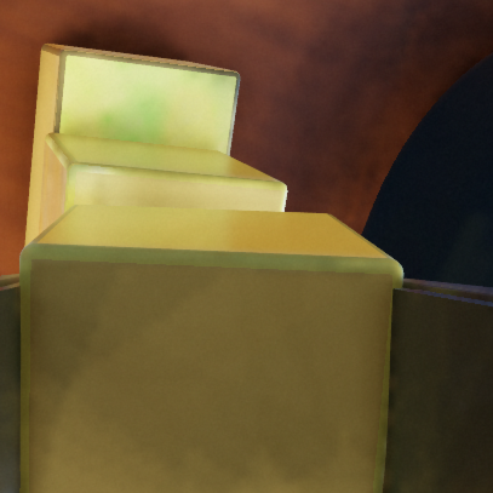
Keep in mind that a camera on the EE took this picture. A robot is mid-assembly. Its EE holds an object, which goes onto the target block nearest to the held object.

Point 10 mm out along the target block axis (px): [190, 317]

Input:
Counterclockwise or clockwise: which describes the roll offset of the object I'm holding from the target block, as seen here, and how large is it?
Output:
Counterclockwise, 4°.

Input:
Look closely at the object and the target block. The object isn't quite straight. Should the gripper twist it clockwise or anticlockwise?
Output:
clockwise

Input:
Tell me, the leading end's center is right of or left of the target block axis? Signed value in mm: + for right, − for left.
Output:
0

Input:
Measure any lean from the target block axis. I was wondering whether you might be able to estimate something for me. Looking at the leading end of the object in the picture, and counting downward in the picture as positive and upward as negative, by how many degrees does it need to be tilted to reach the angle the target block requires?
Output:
-6°

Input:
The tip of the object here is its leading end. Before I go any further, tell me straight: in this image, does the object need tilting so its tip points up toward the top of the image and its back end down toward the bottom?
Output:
Yes

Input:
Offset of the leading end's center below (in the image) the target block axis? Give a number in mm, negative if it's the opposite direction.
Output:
0

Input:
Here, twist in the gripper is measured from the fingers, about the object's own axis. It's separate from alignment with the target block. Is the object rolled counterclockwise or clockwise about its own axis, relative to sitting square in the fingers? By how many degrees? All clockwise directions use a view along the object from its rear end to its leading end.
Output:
2° clockwise

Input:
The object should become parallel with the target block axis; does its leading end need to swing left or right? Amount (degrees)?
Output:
15° left

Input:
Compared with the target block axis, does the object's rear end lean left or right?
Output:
Left
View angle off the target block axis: 23°
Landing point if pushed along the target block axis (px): [167, 294]
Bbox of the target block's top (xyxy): [45, 161, 292, 402]
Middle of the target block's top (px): [169, 290]
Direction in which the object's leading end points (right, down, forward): [-0.01, -0.18, 0.98]
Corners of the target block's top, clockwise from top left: [68, 161], [292, 181], [256, 402], [45, 401]
